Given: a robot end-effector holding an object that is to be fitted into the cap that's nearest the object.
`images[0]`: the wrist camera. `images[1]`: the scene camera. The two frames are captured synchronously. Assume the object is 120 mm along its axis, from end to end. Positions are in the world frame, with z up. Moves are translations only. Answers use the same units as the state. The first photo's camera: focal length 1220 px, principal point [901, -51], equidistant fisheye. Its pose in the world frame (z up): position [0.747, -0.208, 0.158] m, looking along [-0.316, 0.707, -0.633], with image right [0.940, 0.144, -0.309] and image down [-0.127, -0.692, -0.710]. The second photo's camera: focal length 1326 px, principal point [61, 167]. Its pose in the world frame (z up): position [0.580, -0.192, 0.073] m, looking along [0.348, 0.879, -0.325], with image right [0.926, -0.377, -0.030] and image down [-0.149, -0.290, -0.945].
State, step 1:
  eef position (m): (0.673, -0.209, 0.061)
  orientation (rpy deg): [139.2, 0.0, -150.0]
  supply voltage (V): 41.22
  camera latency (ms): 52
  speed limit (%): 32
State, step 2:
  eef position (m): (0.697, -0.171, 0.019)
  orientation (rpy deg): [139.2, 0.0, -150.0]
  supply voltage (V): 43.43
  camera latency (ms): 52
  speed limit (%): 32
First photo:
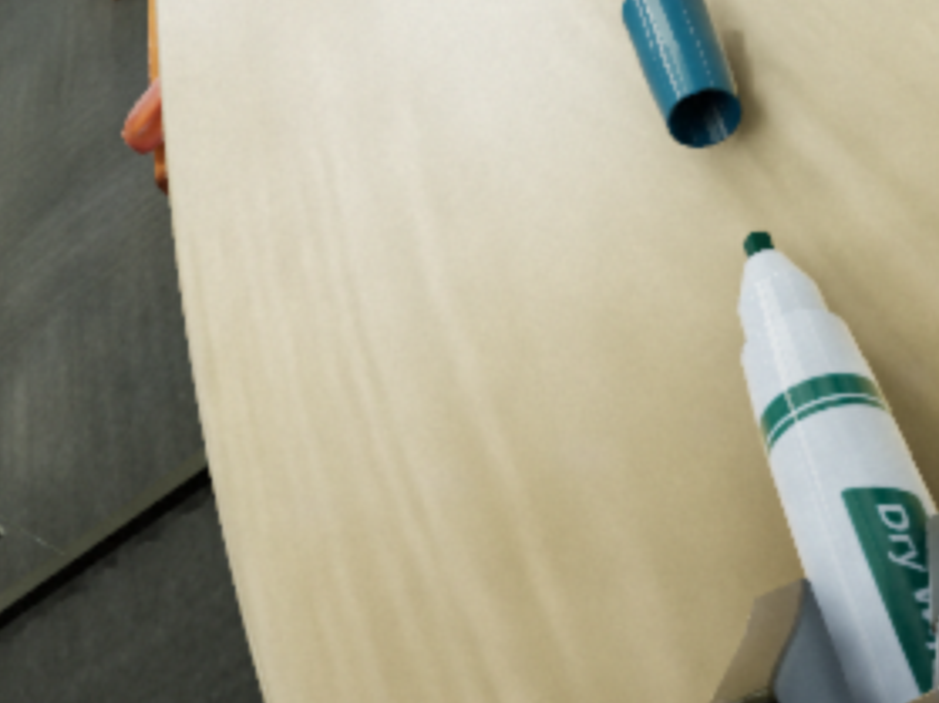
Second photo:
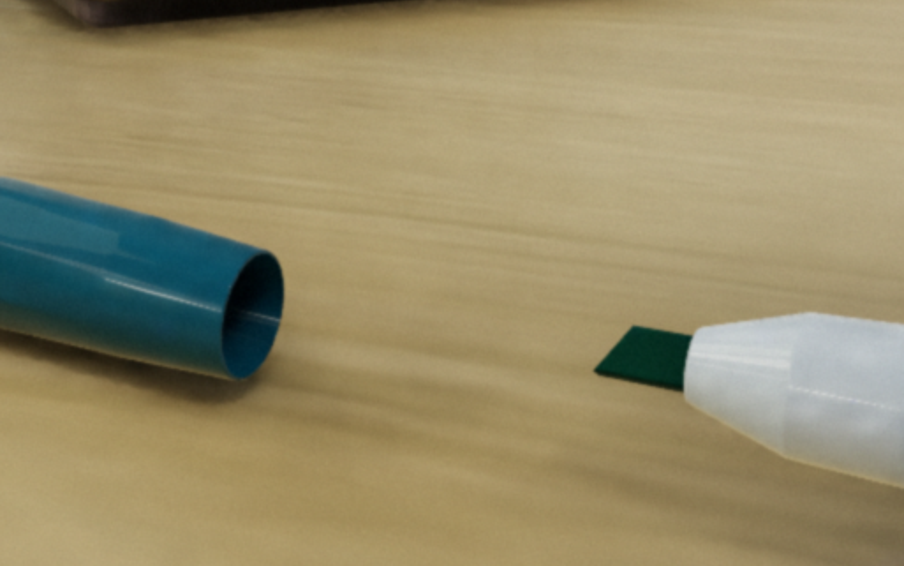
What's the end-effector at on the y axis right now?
-0.171 m
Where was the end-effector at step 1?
(0.673, -0.209, 0.061)
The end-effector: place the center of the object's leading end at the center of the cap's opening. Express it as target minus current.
(-0.018, 0.028, -0.004)
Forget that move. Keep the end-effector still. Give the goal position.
(0.697, -0.171, 0.019)
